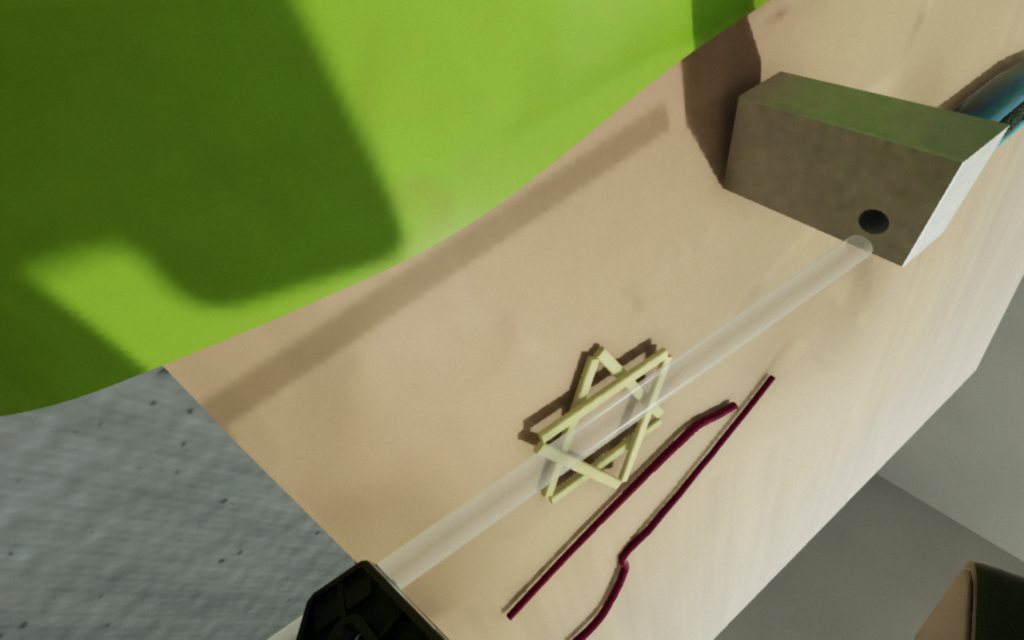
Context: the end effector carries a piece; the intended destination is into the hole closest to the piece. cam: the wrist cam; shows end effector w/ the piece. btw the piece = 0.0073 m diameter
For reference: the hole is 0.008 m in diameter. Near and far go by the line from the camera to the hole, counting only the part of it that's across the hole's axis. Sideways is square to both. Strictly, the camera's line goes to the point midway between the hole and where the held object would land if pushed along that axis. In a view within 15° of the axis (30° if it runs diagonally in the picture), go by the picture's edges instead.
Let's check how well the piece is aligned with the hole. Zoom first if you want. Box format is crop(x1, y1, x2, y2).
crop(800, 160, 1000, 360)
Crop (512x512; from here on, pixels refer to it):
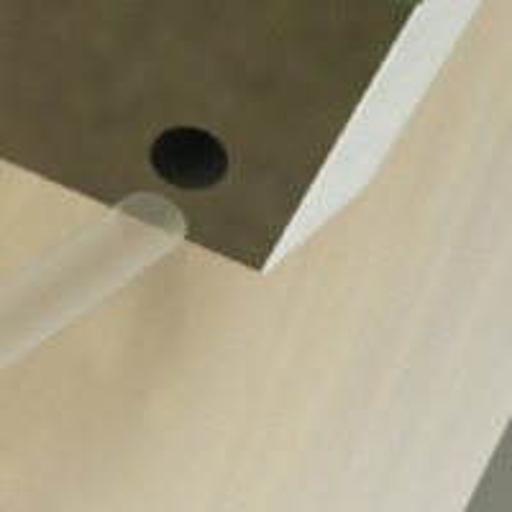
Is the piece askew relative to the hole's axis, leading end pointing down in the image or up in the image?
down
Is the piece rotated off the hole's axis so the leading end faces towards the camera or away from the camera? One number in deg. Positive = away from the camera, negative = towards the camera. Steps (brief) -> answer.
If it were straight, the piece would be seen about 41° from end-on
It's seen about 43° from end-on
Its tail end leans 43 - 41 = 2° away from the camera, so its leading end points towards the camera
So: -2
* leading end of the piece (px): (151, 221)
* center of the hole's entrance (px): (188, 158)
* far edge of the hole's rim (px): (162, 179)
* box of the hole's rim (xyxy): [149, 126, 228, 190]
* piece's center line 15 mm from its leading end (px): (57, 287)
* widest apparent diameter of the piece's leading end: 72 px
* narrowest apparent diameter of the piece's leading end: 54 px
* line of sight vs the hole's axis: 39°
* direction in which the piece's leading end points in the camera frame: [0.83, -0.51, 0.21]
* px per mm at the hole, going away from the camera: 8.3
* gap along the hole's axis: 10.9 mm
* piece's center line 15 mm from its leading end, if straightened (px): (66, 289)
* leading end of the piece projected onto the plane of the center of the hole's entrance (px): (209, 174)
